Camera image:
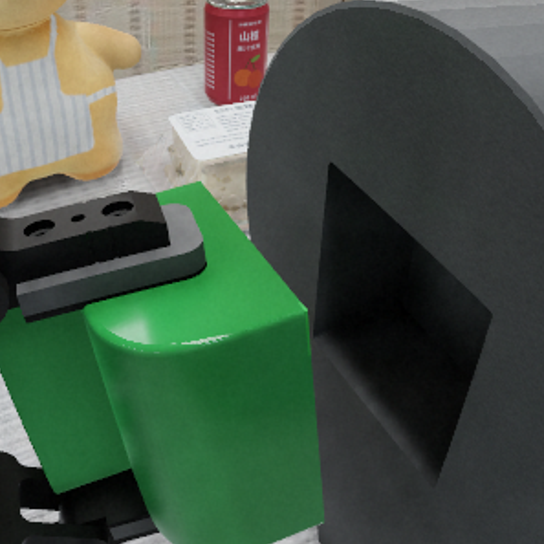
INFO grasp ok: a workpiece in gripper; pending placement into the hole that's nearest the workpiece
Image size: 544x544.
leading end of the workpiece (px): [258, 348]
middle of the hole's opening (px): [383, 328]
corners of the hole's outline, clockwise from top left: [328, 159], [494, 313], [434, 490], [312, 338]
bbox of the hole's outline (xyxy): [312, 159, 494, 490]
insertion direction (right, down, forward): [0.85, -0.30, 0.43]
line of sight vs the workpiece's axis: 76°
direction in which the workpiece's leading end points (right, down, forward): [0.89, -0.30, 0.35]

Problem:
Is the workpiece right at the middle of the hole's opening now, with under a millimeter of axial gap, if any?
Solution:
no
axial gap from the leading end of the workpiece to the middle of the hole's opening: 33.7 mm
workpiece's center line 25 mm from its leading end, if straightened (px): [160, 383]
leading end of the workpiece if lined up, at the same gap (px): [267, 372]
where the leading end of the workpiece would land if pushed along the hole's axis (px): [376, 306]

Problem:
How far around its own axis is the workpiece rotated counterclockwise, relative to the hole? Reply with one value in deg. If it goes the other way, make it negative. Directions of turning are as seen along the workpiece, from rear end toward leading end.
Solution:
+9

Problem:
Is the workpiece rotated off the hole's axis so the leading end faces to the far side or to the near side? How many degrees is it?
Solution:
5° to the near side
